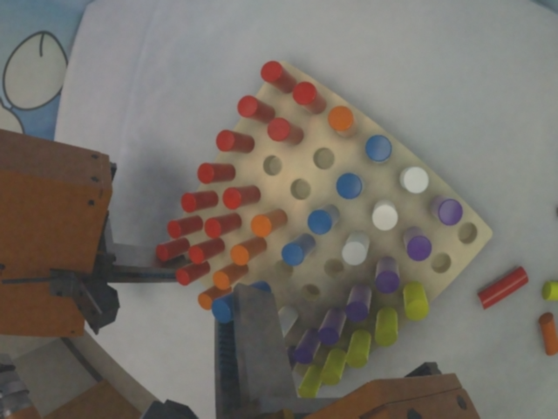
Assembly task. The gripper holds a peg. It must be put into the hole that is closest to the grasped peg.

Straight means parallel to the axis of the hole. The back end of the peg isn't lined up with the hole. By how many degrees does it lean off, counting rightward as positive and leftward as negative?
-9.4°
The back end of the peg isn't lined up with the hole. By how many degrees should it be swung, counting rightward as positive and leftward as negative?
+9.4°
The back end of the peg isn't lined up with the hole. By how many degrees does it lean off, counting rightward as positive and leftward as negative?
-9.4°
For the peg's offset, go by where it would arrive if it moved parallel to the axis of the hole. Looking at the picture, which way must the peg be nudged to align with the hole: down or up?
Up
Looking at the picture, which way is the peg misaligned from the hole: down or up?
Down
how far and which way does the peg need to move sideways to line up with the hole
3 mm right
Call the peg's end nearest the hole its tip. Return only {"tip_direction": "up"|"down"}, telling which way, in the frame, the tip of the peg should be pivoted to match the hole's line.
{"tip_direction": "up"}
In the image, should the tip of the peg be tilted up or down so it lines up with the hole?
up
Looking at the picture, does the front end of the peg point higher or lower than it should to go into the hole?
lower
